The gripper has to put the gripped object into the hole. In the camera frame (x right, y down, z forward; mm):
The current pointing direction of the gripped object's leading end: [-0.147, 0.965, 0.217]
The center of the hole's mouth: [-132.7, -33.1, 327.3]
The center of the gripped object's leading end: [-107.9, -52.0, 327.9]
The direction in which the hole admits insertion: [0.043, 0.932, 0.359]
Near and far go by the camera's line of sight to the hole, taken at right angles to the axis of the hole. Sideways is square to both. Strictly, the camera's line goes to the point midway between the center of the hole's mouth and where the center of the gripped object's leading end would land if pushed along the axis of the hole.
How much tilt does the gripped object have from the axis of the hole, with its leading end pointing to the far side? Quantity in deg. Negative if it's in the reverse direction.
-4
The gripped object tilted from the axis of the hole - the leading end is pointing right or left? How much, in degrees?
left, 13°
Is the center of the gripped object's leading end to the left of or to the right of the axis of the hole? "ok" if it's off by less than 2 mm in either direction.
right
